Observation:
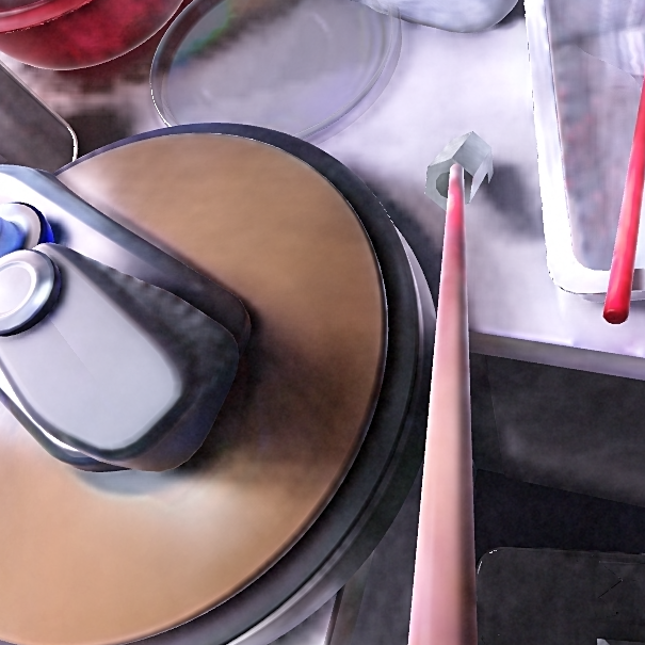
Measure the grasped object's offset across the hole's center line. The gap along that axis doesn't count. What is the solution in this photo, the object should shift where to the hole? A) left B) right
A

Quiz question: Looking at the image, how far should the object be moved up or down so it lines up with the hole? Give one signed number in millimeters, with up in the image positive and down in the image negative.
-8 mm

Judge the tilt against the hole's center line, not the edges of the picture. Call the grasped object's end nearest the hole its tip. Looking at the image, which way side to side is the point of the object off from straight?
Left
